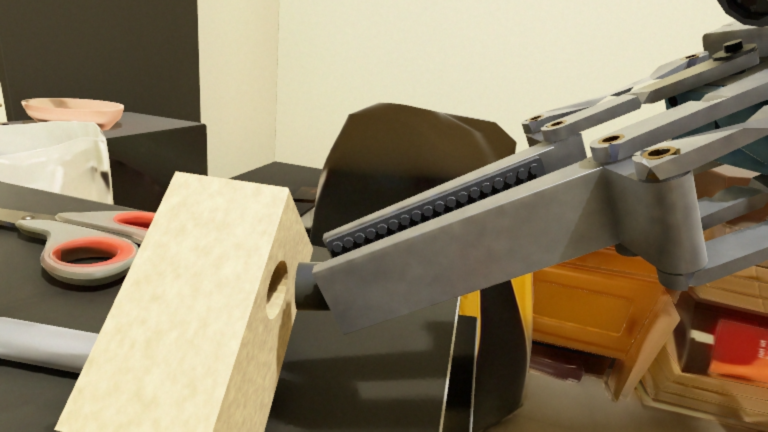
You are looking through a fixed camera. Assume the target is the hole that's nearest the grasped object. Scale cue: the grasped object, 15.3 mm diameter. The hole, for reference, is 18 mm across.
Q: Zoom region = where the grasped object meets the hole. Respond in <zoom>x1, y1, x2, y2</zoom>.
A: <zoom>230, 210, 360, 340</zoom>
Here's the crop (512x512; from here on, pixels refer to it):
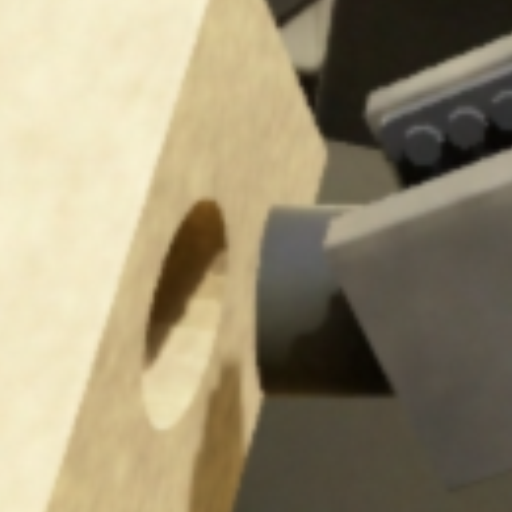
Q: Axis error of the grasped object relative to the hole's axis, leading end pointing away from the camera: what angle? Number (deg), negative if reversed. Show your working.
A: If it were straight, the grasped object would be seen about 75° from end-on
It's seen about 81° from end-on
Its back end leans 81 - 75 = 6° away from the camera, so its leading end points toward the camera
Answer: -6
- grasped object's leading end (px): (271, 300)
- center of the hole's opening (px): (187, 312)
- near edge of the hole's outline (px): (150, 307)
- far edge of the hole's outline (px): (220, 317)
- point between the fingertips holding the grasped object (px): (442, 264)
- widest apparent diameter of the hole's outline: 237 px
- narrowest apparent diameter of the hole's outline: 70 px
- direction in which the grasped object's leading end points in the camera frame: [-1.00, -0.02, -0.03]
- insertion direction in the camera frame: [-0.99, -0.15, 0.09]
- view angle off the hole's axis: 73 degrees
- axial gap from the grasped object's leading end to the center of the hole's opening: 5.8 mm
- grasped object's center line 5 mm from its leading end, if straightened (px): (332, 310)
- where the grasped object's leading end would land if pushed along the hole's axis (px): (202, 288)
